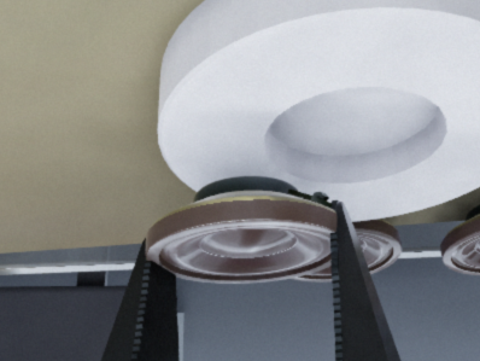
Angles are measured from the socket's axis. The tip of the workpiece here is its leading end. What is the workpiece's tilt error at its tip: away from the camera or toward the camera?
The tip is off by 5° toward the camera.

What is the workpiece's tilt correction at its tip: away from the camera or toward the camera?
The tip needs 5° away from the camera.

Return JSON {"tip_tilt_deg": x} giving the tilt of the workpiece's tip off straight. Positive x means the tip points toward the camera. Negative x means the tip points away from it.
{"tip_tilt_deg": 5}

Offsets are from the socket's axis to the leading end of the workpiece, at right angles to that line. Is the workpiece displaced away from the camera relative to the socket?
No

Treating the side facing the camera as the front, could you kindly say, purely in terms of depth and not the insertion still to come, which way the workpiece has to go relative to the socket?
Toward the back

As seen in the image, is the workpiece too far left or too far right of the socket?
Too far left

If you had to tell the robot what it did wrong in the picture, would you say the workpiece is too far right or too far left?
I'd say it's too far left.
